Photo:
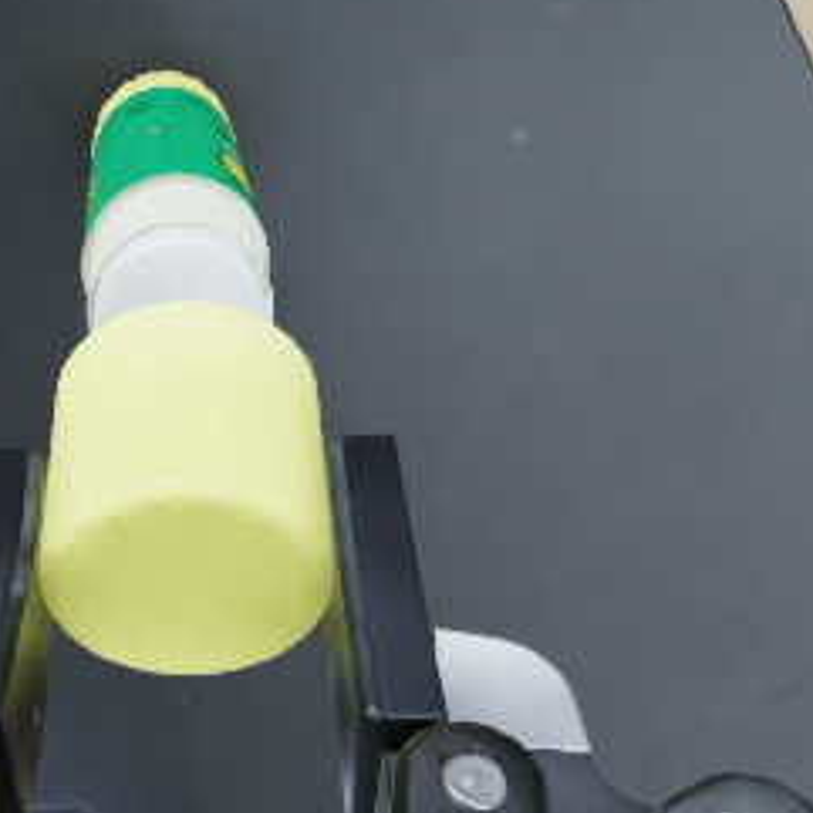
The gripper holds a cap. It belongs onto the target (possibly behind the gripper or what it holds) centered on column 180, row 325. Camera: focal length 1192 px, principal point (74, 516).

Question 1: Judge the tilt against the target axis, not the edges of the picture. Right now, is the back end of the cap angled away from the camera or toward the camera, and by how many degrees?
Away from the camera, 16 degrees

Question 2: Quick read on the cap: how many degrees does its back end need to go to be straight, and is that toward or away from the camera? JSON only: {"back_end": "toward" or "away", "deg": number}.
{"back_end": "toward", "deg": 16}

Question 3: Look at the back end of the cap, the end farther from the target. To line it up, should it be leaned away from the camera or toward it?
Toward it

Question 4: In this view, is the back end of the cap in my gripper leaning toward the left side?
Yes

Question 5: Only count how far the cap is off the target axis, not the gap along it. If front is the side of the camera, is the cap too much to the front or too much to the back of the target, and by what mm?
Too much to the front, 2 mm.
